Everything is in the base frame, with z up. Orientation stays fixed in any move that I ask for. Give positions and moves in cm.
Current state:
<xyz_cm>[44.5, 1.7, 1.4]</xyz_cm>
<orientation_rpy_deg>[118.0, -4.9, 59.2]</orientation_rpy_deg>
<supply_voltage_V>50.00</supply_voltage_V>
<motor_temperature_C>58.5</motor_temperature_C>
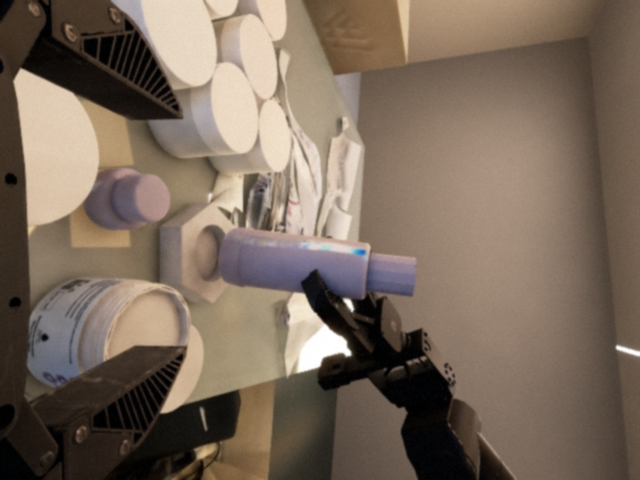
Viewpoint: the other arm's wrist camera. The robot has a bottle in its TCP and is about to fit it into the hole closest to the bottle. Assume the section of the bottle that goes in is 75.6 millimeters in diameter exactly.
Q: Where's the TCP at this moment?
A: [44.5, 1.7, 1.4]
